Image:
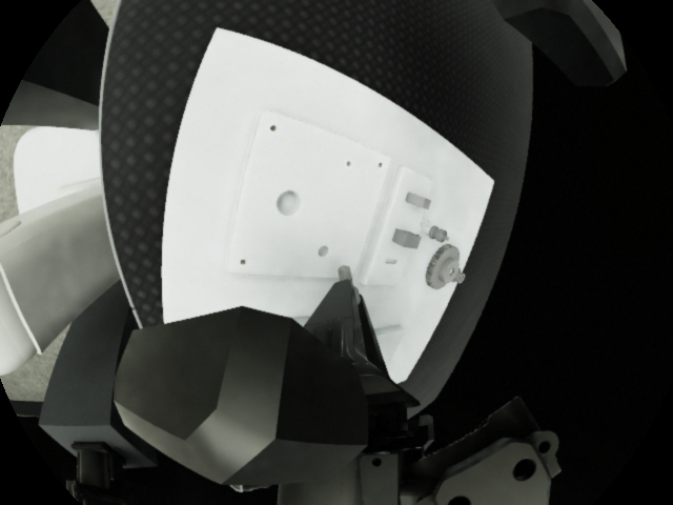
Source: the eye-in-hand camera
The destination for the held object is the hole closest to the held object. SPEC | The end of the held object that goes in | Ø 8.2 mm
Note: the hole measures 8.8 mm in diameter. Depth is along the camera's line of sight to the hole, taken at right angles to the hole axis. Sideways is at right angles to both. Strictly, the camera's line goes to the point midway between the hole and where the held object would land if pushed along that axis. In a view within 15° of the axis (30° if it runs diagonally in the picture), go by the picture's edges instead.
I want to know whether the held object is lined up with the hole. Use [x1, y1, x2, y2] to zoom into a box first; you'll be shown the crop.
[270, 200, 380, 310]
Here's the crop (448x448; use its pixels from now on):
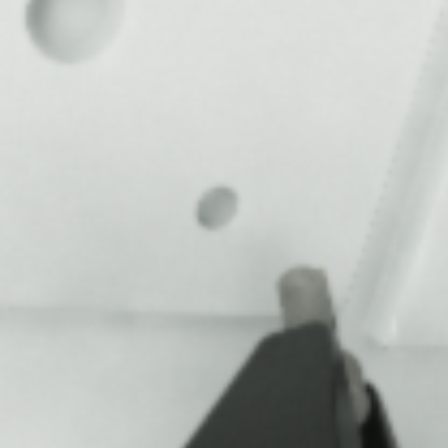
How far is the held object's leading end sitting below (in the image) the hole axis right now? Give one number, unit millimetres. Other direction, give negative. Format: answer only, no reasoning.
0.7
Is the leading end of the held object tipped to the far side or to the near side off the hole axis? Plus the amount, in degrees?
Can't tell exactly from this view: probably between 1° to the far side and 31° to the far side. A closer look or another angle would help.
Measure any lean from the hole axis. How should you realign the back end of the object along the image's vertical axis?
Tilt it up
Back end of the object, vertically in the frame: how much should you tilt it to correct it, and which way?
27°, up
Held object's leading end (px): (302, 282)
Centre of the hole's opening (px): (218, 208)
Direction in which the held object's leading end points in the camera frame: [-0.11, -0.65, 0.75]
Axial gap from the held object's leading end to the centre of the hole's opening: 31.7 mm
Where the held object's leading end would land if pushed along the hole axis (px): (214, 209)
